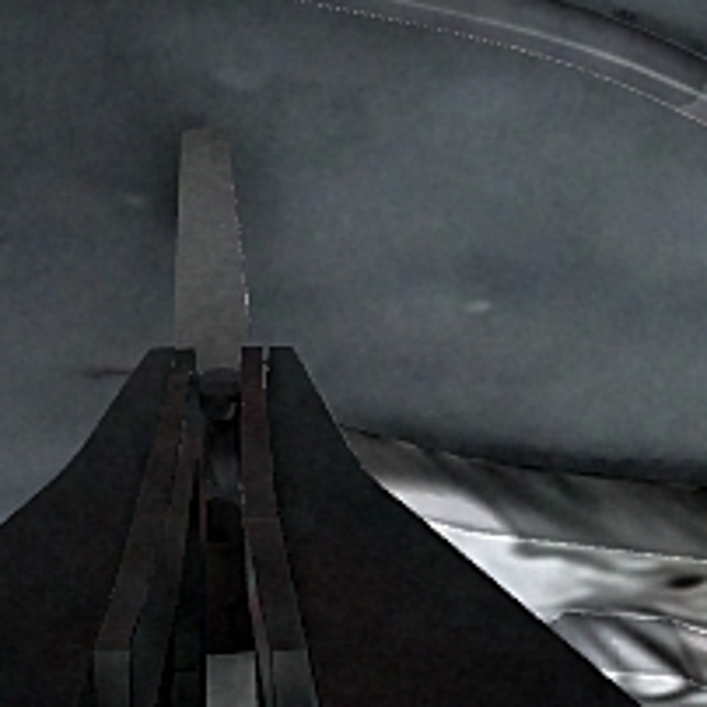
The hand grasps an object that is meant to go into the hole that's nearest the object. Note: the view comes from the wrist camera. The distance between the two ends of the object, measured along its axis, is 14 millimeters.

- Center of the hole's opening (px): (218, 520)
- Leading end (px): (230, 483)
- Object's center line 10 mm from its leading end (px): (223, 408)
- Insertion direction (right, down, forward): [0.10, 0.76, 0.64]
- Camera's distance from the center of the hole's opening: 18.3 cm
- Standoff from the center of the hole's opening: 2 mm
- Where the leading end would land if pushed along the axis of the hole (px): (231, 495)
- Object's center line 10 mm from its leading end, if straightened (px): (225, 425)
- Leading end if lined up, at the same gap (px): (216, 507)
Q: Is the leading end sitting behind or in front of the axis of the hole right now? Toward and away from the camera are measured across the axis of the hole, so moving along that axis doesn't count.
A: Behind
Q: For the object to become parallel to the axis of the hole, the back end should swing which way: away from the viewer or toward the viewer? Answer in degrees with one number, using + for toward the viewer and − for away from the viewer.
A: 15
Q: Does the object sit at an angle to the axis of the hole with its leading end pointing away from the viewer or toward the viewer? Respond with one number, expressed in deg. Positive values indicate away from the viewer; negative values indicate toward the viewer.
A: -15
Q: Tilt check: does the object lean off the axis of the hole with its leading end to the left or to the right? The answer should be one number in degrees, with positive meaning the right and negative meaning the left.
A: 0
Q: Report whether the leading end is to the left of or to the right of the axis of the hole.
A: Right
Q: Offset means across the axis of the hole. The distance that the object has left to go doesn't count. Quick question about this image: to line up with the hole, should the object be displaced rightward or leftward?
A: It should be displaced leftward.
